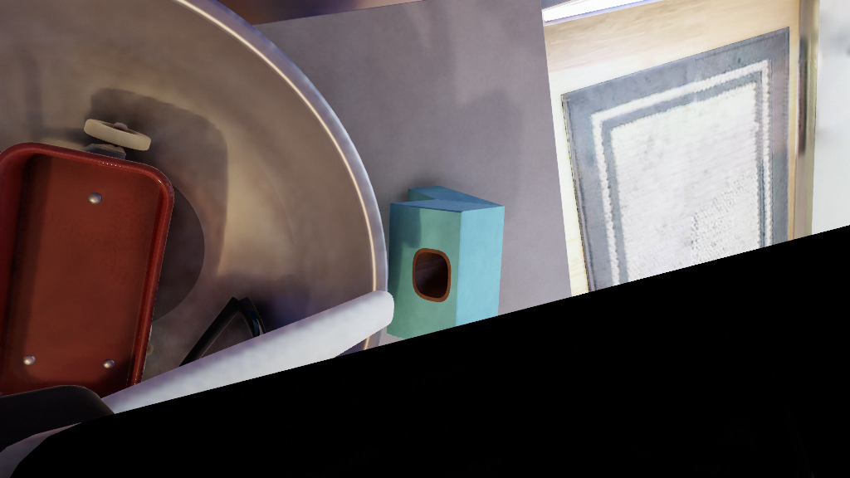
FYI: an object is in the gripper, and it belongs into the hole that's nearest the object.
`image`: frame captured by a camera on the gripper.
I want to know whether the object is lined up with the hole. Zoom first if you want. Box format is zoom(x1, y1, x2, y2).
zoom(250, 220, 490, 460)
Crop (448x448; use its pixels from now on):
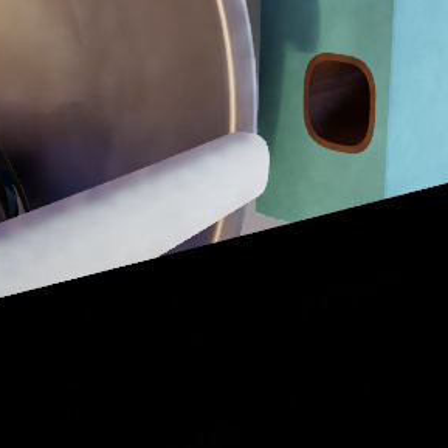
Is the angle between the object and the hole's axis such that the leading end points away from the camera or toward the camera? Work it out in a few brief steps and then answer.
If it were straight, the object would be seen about 44° from end-on
It's seen about 27° from end-on
Its back end leans 44 - 27 = 17° toward the camera, so its leading end points away from the camera
Final answer: Away
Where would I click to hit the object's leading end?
(247, 163)
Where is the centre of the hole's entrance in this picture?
(338, 103)
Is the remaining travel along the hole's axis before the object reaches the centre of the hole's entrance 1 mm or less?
No
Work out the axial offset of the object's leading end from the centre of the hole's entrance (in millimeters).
30.5 mm
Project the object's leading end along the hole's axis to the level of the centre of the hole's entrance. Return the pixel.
(349, 129)
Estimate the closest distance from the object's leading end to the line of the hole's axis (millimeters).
5.6 mm
